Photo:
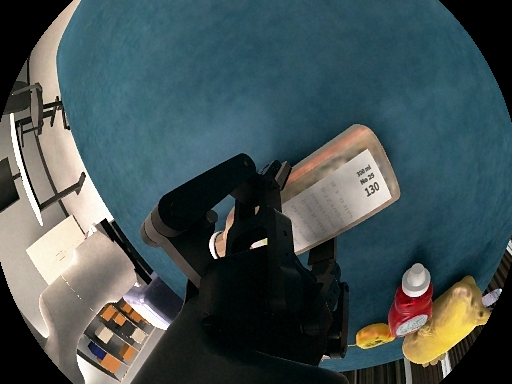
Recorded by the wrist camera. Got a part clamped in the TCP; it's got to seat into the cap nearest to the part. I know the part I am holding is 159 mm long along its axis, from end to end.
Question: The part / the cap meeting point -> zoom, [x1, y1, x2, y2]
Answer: [140, 150, 340, 350]
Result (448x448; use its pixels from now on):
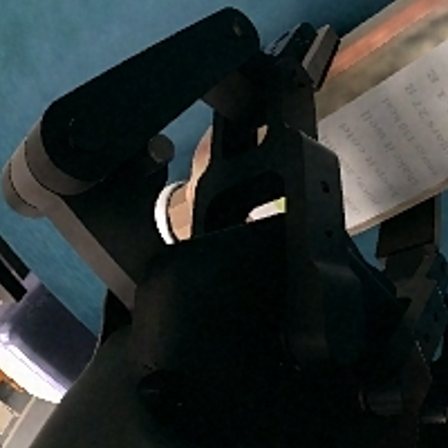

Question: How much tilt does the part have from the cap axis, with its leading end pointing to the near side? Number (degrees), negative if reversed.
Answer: -4

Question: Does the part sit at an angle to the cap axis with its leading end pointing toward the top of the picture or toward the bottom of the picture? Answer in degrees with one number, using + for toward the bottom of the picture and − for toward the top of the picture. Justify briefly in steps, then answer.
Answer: Leading end at (199, 221)
50 mm back along its center line: (286, 175)
If it were straight, that would be at (298, 195)
The difference has a component of 21.8 px toward the top of the picture
At about 2.54 px/mm, that's 21.8 / 2.54 = 8.6 mm
Its back end leans asin(8.6 / 50) = 10° that way, so its leading end points toward the bottom of the picture
Answer: +10
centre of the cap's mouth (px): (195, 222)
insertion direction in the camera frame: [-0.85, 0.35, 0.40]
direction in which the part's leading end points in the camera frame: [-0.75, 0.51, 0.41]
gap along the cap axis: 7.1 mm
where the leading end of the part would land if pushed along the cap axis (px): (187, 224)
